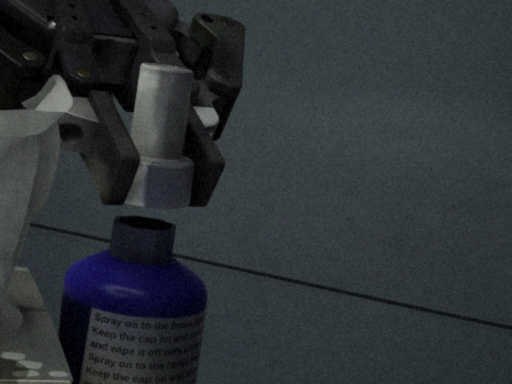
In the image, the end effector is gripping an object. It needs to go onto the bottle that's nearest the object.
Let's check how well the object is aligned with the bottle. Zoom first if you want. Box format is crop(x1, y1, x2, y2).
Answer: crop(30, 30, 280, 280)
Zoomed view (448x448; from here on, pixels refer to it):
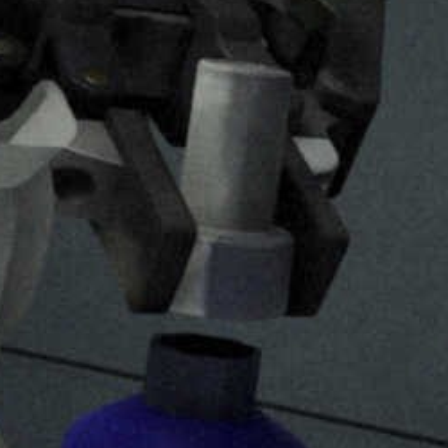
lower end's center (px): (213, 302)
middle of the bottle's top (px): (206, 346)
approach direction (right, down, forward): [-0.16, 0.97, 0.16]
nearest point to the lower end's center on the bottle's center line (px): (213, 302)
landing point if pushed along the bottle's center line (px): (207, 345)
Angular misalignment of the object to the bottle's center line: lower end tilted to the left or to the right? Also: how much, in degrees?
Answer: 0 deg
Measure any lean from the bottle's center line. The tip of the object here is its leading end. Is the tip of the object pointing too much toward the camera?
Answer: No
